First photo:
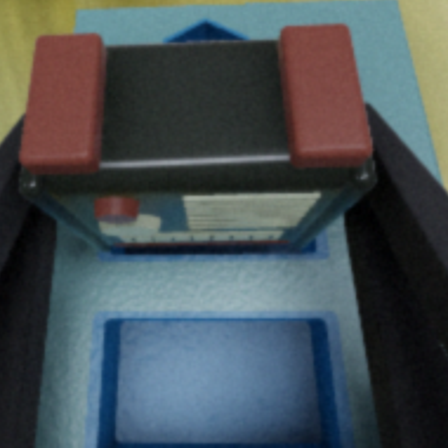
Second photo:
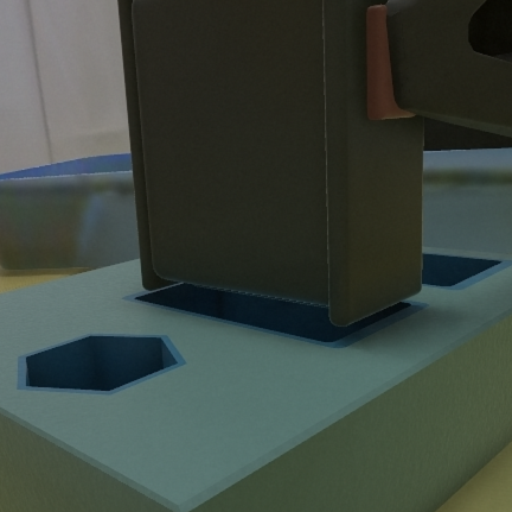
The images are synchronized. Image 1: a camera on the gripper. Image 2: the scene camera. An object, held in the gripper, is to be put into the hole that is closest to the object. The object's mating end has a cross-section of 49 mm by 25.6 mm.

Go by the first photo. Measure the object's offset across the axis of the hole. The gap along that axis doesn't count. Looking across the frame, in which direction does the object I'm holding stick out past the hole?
To the left.
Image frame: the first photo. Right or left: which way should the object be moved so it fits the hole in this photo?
right
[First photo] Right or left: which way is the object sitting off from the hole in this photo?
left
